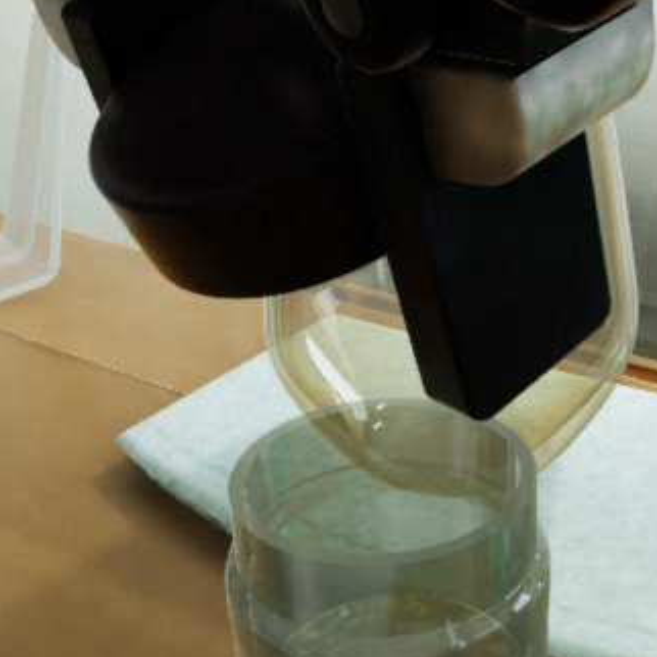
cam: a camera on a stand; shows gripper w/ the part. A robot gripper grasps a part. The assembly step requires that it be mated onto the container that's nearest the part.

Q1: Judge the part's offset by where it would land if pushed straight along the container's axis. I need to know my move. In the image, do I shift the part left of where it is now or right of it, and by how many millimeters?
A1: Right of it, 3.8 mm

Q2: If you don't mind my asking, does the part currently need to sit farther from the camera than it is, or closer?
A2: farther

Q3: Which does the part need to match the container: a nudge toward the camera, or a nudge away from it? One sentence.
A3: It needs a nudge away from the camera.

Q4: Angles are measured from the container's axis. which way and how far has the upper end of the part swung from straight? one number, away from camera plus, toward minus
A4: -17°

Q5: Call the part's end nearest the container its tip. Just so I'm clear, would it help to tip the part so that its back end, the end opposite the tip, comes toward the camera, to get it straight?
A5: No

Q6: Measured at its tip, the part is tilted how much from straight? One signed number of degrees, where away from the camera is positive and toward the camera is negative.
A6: +17°

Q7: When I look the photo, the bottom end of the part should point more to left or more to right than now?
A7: left

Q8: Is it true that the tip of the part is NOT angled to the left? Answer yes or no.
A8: yes

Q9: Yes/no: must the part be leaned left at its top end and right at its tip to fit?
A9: no
